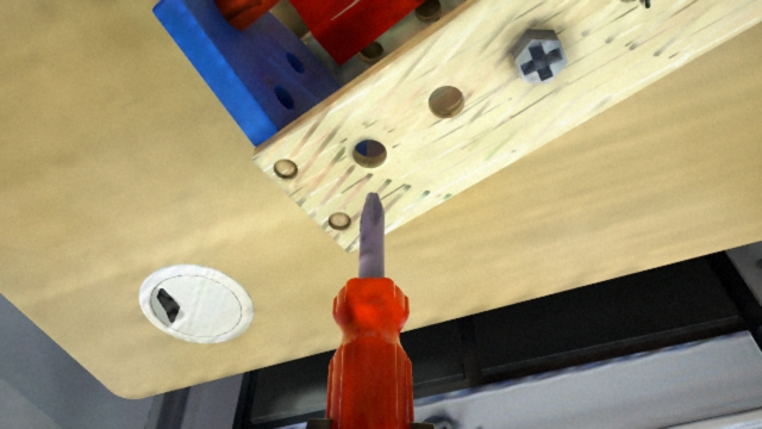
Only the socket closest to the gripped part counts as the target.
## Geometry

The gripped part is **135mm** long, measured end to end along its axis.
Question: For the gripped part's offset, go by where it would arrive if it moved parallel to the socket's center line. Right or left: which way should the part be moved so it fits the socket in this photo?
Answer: left
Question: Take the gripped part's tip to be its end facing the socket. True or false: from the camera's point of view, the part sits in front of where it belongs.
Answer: False
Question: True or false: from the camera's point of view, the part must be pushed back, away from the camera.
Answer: False
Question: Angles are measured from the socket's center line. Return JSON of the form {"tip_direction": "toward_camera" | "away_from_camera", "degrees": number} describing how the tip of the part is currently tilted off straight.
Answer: {"tip_direction": "toward_camera", "degrees": 3}
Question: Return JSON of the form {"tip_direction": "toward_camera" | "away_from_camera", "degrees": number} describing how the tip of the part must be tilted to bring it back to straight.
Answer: {"tip_direction": "away_from_camera", "degrees": 3}
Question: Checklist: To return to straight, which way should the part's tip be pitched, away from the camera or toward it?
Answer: The tip should be pitched 3° away from the camera.
